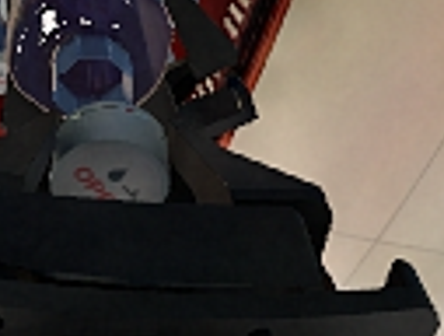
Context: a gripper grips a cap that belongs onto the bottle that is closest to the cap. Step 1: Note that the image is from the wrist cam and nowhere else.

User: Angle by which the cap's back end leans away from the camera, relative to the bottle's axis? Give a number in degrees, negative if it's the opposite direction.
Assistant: -1

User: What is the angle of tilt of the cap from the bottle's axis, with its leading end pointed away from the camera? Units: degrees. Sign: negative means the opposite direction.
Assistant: 1

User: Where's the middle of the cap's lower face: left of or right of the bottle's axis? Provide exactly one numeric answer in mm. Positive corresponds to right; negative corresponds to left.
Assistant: 3.1

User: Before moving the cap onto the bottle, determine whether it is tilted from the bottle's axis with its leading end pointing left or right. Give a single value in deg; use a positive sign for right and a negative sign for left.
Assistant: 5

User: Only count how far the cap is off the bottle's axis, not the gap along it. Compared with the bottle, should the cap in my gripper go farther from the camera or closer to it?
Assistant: It should go closer to the camera.

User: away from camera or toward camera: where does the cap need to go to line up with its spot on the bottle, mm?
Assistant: toward camera, 3.3 mm

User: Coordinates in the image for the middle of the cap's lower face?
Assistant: [110, 147]

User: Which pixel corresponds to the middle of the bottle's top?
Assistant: [93, 90]

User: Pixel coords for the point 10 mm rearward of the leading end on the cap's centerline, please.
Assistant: [110, 167]

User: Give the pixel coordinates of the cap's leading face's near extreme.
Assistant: [105, 100]

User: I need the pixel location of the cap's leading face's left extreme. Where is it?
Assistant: [54, 151]

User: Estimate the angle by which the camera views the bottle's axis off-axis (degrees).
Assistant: 30

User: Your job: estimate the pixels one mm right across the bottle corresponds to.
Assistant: 3.1

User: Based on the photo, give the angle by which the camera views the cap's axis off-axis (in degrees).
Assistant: 34

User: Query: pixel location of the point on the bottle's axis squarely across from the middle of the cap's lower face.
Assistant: [98, 139]

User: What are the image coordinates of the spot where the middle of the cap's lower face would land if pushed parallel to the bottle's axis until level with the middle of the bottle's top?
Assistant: [103, 97]
